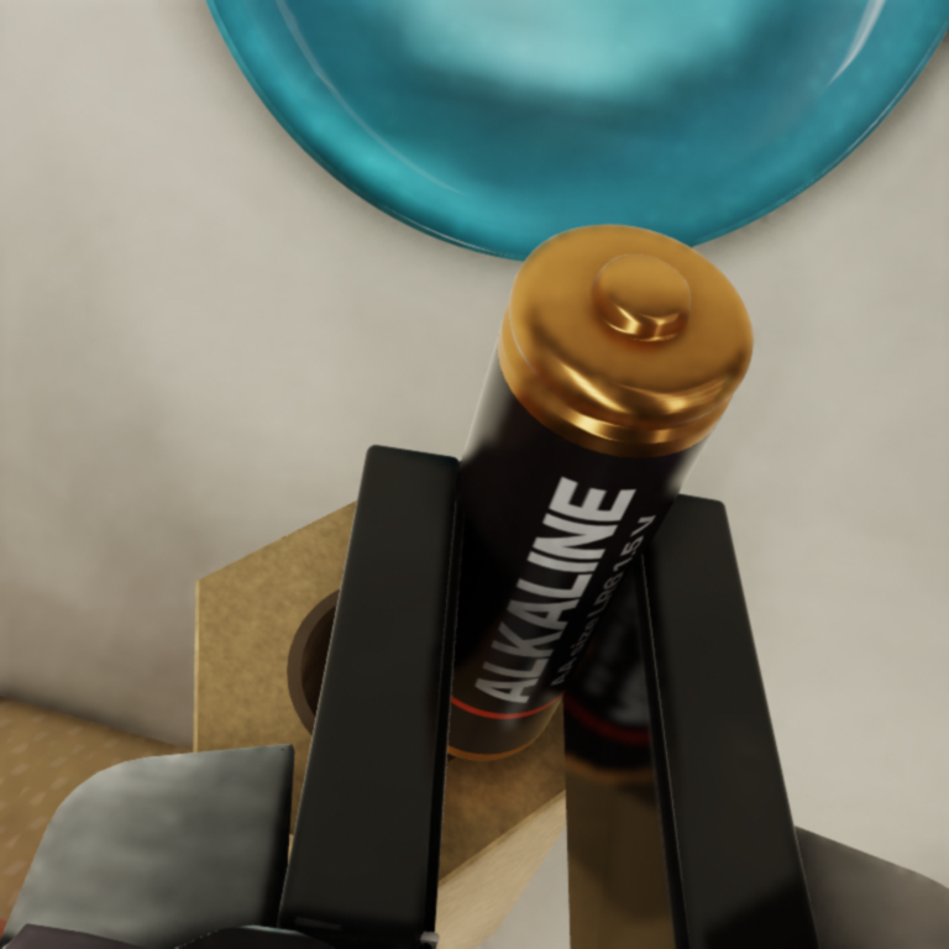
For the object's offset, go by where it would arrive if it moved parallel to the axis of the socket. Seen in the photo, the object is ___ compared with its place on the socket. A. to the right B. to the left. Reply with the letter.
A
